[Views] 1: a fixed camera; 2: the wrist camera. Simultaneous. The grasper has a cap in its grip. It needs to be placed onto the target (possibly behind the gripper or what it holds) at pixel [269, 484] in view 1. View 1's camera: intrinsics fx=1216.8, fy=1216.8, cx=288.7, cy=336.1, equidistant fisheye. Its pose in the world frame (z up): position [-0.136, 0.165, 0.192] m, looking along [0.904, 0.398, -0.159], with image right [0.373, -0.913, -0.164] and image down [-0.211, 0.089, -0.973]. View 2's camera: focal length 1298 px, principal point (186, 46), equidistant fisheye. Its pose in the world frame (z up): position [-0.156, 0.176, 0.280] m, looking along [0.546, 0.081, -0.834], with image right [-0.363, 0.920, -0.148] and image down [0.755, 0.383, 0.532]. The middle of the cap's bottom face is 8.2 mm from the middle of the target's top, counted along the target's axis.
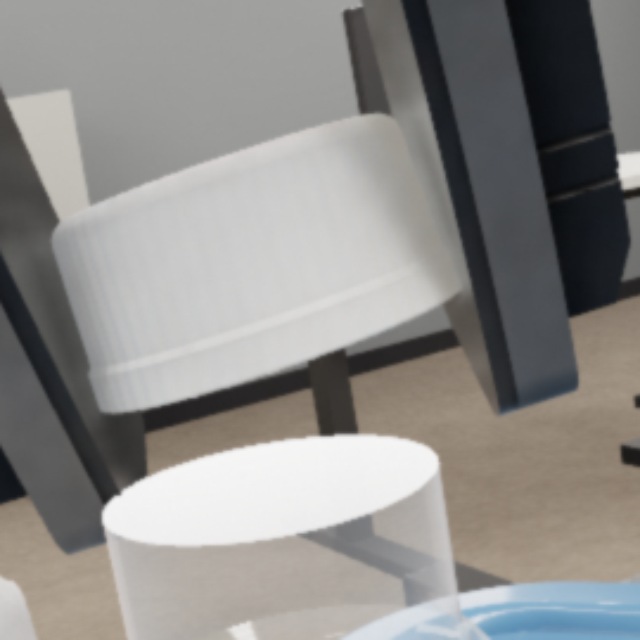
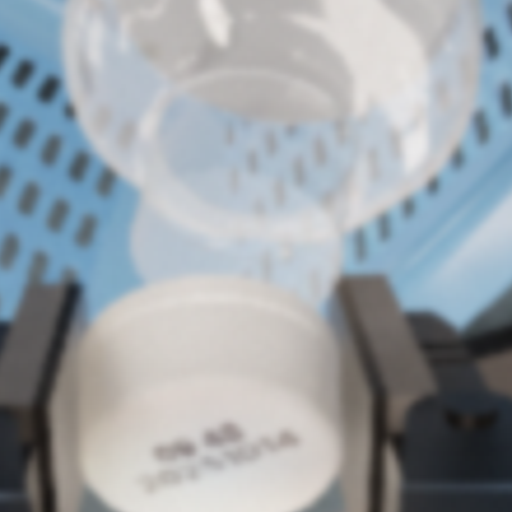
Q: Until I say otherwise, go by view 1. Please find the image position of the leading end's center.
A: (280, 346)

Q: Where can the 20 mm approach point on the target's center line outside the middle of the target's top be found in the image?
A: (221, 212)

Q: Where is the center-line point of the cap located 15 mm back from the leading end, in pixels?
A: (219, 168)

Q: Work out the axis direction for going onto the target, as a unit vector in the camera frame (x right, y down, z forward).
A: [0.16, 0.97, 0.16]

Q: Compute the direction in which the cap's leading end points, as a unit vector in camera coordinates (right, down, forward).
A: [0.32, 0.94, 0.10]

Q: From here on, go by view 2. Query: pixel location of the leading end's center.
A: (208, 364)

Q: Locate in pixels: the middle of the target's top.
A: (235, 253)

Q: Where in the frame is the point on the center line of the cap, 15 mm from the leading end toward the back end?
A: (212, 467)

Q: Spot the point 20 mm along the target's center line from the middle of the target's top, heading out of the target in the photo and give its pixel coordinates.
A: (212, 378)

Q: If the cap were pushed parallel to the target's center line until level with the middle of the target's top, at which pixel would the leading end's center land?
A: (217, 315)

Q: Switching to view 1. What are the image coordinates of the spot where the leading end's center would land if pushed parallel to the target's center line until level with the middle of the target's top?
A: (297, 444)

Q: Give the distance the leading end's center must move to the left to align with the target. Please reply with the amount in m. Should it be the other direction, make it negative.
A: 0.003

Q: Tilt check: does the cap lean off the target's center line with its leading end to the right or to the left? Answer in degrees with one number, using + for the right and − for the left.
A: 9

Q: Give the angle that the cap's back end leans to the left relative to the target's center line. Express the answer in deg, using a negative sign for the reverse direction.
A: 9

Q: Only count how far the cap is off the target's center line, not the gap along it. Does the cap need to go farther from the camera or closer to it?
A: Closer to the camera, by 10 mm.

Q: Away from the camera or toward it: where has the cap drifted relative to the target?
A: Away from it

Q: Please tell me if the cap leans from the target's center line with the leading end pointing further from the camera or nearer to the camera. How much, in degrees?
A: Nearer, 4 degrees

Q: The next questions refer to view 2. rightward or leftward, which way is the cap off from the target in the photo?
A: leftward

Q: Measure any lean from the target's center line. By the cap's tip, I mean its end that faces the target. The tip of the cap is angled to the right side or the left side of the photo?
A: It is angled to the left side.
